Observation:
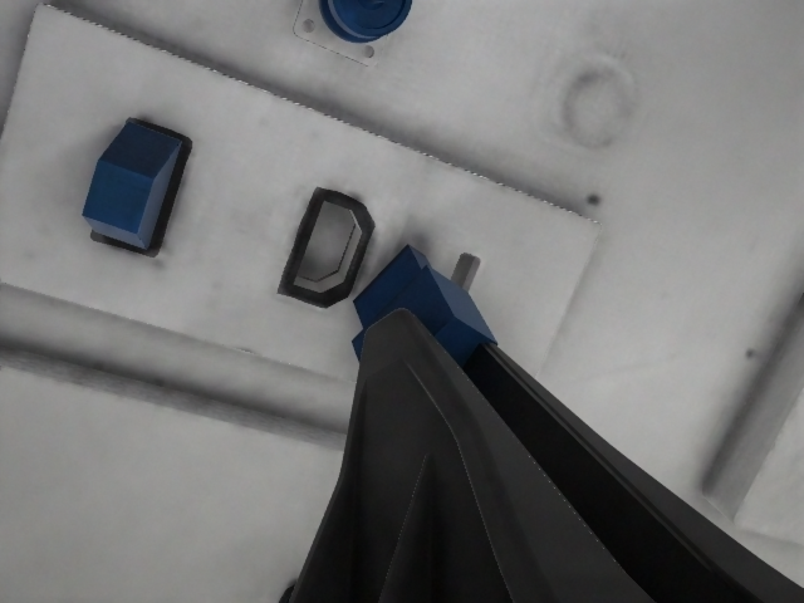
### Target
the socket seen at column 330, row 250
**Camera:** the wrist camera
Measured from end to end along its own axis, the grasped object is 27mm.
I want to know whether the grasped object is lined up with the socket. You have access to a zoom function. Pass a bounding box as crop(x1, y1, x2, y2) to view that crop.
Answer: crop(250, 110, 560, 420)
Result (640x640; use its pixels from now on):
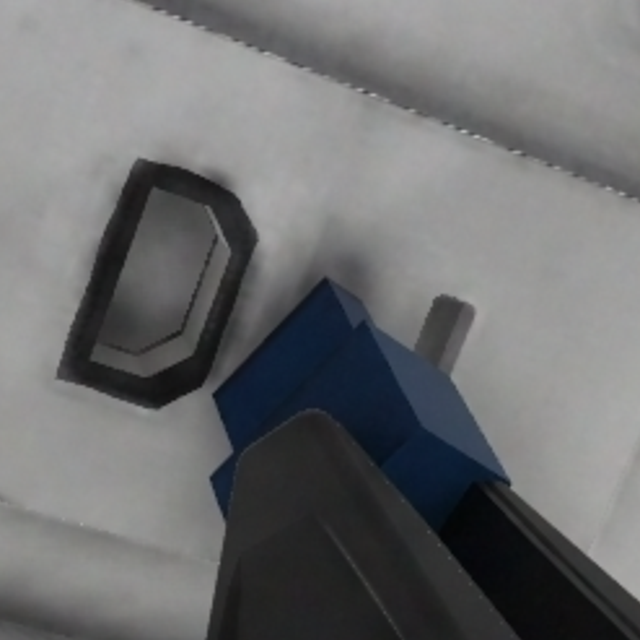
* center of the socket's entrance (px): (166, 290)
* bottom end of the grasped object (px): (296, 354)
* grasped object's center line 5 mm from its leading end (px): (310, 385)
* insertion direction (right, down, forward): [-0.21, -0.29, 0.93]
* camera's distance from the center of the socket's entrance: 15.0 cm
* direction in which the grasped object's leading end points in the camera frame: [-0.28, -0.60, 0.75]
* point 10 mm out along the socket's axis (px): (180, 315)
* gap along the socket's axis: 4 mm
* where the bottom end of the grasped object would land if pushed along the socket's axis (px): (288, 343)
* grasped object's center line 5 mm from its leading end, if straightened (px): (306, 368)
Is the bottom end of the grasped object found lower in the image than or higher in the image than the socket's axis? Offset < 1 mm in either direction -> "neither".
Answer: lower
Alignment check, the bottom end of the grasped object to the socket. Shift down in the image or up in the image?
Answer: up
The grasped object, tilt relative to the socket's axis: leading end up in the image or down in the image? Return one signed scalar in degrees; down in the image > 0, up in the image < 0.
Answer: -21
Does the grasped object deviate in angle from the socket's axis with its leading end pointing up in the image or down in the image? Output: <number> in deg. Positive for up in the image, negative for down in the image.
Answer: 21
